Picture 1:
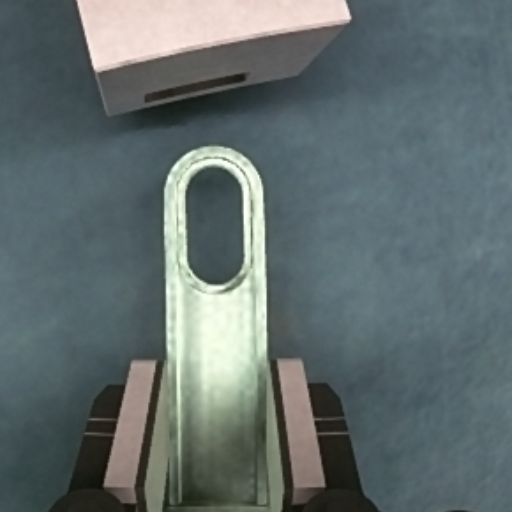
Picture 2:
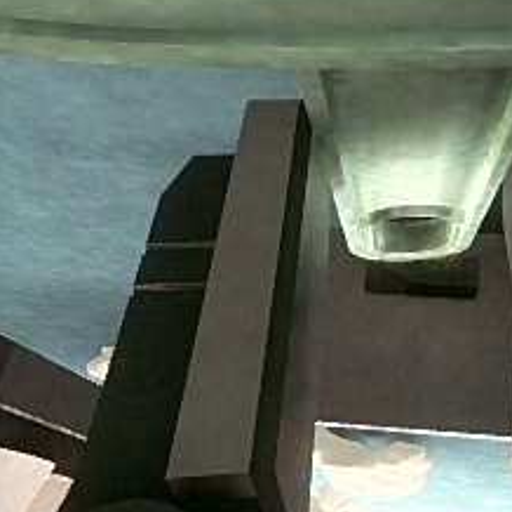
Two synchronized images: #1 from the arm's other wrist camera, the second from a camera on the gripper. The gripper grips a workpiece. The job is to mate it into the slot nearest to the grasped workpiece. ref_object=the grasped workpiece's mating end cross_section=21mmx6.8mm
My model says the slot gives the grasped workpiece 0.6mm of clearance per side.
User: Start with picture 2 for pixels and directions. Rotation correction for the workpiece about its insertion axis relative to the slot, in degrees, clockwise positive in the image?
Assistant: +8

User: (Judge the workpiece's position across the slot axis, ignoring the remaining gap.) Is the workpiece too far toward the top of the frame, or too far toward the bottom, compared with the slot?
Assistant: Too far toward the top

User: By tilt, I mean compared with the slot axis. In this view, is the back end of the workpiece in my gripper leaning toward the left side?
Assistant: No

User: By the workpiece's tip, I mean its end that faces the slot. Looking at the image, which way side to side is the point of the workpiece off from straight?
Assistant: Left
